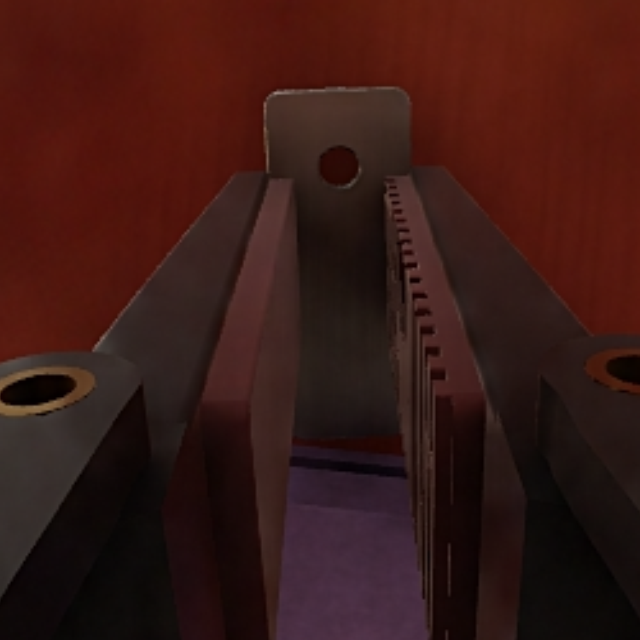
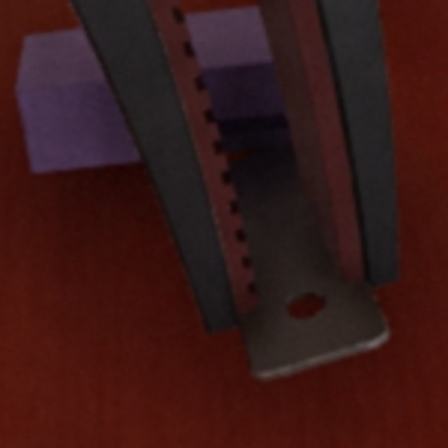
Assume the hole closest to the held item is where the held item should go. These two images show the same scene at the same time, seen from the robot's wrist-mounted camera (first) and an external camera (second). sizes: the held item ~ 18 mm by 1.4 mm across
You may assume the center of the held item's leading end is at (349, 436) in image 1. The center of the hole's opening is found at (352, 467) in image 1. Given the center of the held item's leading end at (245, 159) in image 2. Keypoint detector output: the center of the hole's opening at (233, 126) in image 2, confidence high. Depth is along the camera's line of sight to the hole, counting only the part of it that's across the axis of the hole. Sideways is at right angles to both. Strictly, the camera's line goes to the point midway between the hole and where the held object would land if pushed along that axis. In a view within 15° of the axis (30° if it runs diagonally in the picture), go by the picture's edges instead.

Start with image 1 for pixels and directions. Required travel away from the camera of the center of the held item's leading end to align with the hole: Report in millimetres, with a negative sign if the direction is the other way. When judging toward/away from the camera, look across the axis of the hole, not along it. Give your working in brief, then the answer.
Image 1: leading end at (349, 436), hole at (352, 467)
Image 2: leading end at (245, 159), hole at (233, 126)
Let g be the gap along the axis, d the offset away from image 1's camera, and s the offset to the right in image 1
s ≈ -0.6 mm
In image 1 it looks 4.3 mm out along the axis: 0.85 g + 0.53 d = 4.3
In image 2 it looks 5.4 mm out along the axis: 0.43 g + 0.9 d - 0.09 s = 5.4
Solving: g = 1.9 mm, d = 5.0 mm
Final answer: -5.0

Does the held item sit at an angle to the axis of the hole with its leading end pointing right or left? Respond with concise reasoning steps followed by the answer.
Leading end at (349, 436)
30 mm back along its center line: (341, 227)
If it were straight, that would be at (354, 231)
The difference has a component of 12.9 px left
At about 7.91 px/mm, that's 12.9 / 7.91 = 1.6 mm
Its rear end leans asin(1.6 / 30) = 3° that way, so its leading end points right
Final answer: right

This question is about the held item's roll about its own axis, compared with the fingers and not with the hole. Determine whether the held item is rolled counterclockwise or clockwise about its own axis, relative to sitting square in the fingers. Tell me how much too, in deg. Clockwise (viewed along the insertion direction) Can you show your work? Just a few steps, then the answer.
Across its leading end, its midline runs from (287, 440) to (411, 433)
Square in the fingers, that would run from (287, 439) to (411, 434)
So it's rolled about 2° counterclockwise
Final answer: 2 degrees counterclockwise

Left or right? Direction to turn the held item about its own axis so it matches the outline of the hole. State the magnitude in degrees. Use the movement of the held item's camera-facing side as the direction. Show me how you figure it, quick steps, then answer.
Across its leading end, its midline runs from (287, 440) to (411, 433)
Matched to the hole, that would run from (288, 434) to (411, 439)
So it's rolled about 12° right
Final answer: 12 degrees left

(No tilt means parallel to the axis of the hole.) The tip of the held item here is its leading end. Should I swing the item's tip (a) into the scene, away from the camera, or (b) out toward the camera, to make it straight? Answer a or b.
a

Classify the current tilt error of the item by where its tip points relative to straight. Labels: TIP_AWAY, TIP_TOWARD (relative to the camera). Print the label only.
TIP_TOWARD

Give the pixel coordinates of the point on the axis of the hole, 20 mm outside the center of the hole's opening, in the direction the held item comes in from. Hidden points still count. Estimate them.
(356, 333)

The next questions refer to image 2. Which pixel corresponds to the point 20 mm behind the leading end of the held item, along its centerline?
(274, 228)

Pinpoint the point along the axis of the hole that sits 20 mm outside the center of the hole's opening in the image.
(253, 185)

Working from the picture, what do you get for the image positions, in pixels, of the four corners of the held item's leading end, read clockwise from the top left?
(195, 172), (293, 138), (295, 146), (197, 179)

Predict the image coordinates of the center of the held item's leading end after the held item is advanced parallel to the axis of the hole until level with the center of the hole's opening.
(243, 153)

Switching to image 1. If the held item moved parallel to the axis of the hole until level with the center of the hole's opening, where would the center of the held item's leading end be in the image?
(349, 448)

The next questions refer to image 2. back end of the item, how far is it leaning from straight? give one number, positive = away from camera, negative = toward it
+4°

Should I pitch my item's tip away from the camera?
Yes.
